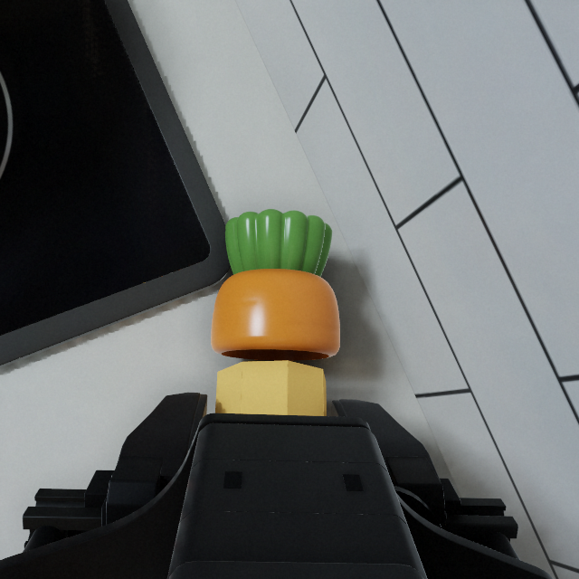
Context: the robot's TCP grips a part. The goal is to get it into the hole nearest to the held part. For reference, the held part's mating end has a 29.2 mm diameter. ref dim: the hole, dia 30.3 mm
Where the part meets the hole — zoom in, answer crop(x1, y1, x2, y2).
crop(150, 290, 370, 510)
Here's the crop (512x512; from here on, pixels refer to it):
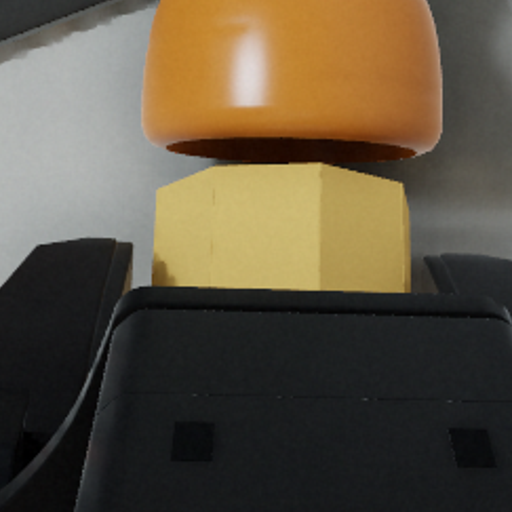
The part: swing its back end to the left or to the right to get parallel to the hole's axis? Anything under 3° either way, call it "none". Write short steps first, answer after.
Leading end at [285, 199]
10 mm back along its center line: [284, 281]
If it were straight, that would be at [283, 283]
The difference has a component of 0.2 px to the right
At about 8.41 px/mm, that's 0.2 / 8.41 = 0.0 mm
Its back end leans asin(0.0 / 10) = 0° that way
Answer: none
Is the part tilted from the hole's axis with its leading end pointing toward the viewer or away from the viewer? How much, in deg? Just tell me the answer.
away, 12°
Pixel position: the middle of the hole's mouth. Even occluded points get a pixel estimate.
[291, 150]
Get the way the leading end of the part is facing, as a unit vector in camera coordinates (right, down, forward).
[0.01, -0.92, 0.40]
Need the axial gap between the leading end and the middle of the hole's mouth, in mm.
5.9 mm
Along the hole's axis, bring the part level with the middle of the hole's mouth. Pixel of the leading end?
[287, 150]
